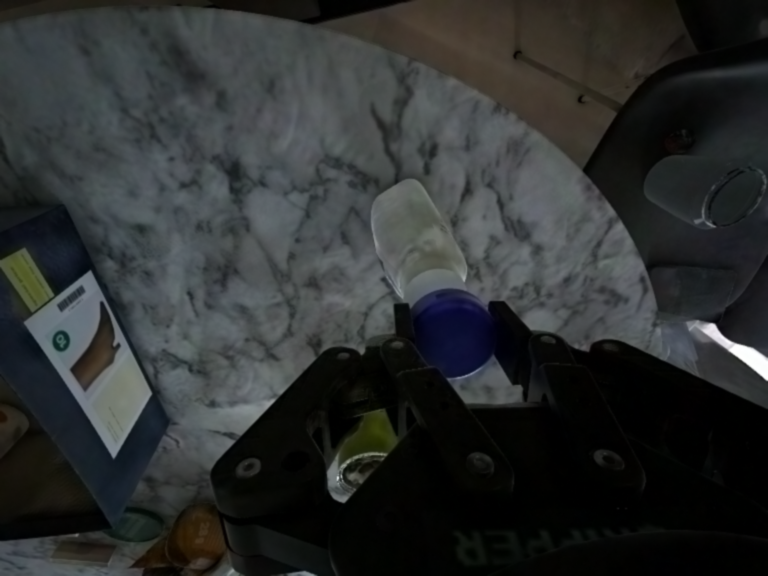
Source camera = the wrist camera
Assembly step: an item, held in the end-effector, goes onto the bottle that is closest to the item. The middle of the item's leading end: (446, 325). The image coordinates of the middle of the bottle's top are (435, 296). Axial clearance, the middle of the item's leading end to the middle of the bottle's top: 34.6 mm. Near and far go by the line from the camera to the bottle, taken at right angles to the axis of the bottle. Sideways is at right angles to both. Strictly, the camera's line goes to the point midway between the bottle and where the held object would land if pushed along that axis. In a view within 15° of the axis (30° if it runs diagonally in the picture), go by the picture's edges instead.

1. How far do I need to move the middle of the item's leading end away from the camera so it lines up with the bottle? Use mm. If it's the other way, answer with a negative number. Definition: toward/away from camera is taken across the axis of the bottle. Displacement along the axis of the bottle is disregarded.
+6

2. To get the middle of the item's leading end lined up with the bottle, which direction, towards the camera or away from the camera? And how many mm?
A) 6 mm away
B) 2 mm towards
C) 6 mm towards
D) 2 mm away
A

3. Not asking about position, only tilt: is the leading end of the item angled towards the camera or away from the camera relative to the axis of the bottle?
Away

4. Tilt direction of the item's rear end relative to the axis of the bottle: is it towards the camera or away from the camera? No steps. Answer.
Towards

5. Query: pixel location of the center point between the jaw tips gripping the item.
(447, 319)

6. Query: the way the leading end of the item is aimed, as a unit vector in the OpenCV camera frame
[-0.01, -0.37, 0.93]

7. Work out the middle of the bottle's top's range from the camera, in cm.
20.6 cm

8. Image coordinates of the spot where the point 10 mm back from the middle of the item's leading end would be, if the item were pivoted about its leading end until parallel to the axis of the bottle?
(451, 338)
